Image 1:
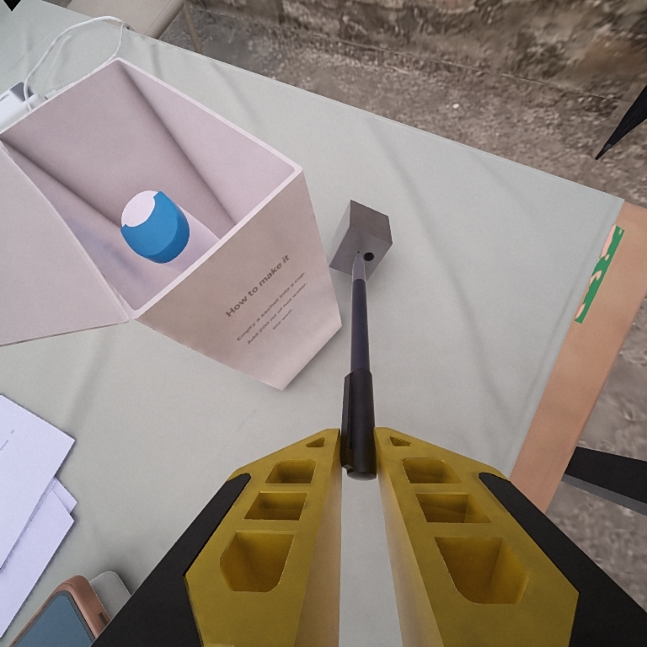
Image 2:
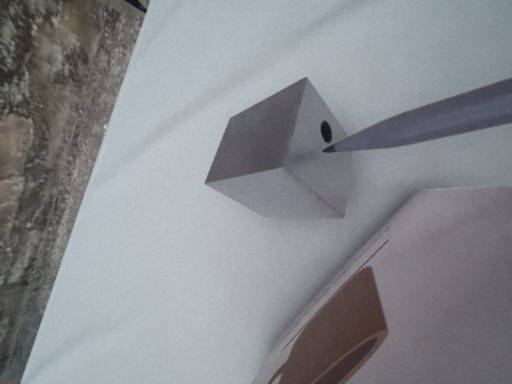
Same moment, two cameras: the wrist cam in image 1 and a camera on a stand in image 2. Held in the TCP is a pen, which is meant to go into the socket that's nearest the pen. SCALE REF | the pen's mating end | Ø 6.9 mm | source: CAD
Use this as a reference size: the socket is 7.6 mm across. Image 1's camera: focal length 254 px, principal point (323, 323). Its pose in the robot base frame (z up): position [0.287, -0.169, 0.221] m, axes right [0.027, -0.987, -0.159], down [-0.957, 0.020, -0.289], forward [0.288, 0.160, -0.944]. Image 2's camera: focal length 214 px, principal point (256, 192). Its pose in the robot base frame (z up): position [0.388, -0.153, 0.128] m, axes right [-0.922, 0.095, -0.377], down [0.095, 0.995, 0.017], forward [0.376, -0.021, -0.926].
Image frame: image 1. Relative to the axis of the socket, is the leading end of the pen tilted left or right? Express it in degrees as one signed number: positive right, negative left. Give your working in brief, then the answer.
Leading end at (358, 251)
50 mm back along its center line: (358, 292)
If it were straight, that would be at (358, 298)
The difference has a component of 0.6 px right
At about 1.67 px/mm, that's 0.6 / 1.67 = 0.4 mm
Its tail end leans asin(0.4 / 50) = 0° that way
=> 0

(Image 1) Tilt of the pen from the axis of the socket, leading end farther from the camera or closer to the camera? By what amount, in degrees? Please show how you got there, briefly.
If it were straight, the pen would be seen about 34° from end-on
It's seen about 29° from end-on
Its tail end leans 34 - 29 = 5° closer to the camera, so its leading end points farther from the camera
=> Farther, 5°

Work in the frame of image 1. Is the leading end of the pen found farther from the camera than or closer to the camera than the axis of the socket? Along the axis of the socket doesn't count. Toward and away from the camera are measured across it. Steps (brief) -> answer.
Image 1: leading end at (358, 251), socket at (368, 256)
Image 2: leading end at (323, 151), socket at (326, 132)
Let g be the gap along the axis, d the offset away from image 1's camera, and s the offset to the right in image 1
s ≈ -7.5 mm
In image 1 it looks -4.6 mm out along the axis: 0.57 g + 0.82 d + 0.03 s = -4.6
In image 2 it looks -2.4 mm out along the axis: 0.9 g + 0.41 d + 0.12 s = -2.4
Solving: g = 1.1 mm, d = -6.1 mm
=> Closer
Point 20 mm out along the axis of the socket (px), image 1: (369, 273)
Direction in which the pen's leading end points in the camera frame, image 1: [0.09, -0.70, 0.71]
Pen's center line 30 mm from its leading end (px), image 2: (442, 119)
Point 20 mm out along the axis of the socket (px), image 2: (391, 112)
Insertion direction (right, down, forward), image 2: [-0.69, 0.08, 0.72]
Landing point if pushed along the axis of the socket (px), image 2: (319, 152)
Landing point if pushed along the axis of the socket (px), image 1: (358, 250)
